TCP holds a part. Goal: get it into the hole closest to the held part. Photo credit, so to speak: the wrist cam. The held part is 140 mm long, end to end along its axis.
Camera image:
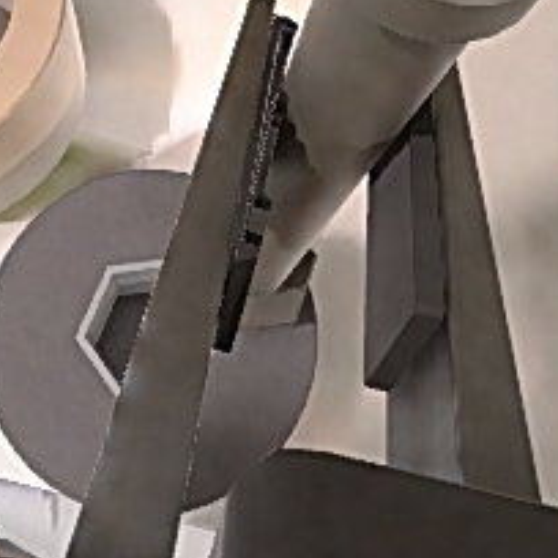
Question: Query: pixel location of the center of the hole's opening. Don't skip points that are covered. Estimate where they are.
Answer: (152, 327)
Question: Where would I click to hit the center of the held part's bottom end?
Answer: (249, 269)
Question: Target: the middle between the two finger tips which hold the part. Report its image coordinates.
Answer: (334, 68)
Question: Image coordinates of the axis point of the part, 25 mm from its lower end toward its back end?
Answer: (264, 244)
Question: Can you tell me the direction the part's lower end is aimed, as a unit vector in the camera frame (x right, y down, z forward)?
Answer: [-0.08, 0.42, 0.91]
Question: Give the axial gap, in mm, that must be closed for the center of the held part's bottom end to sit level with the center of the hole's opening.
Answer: Unclear from nearly end-on: about 0 to 16 mm. A look from the side would help.
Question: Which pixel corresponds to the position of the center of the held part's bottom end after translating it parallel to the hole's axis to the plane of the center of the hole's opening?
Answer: (244, 277)
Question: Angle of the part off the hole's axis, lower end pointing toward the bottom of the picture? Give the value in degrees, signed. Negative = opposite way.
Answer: 1
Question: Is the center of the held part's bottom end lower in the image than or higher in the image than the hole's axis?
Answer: Higher
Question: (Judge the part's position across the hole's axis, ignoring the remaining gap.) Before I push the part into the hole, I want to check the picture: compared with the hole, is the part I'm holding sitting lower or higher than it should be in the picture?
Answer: higher
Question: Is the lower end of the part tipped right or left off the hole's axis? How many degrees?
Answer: 1° left
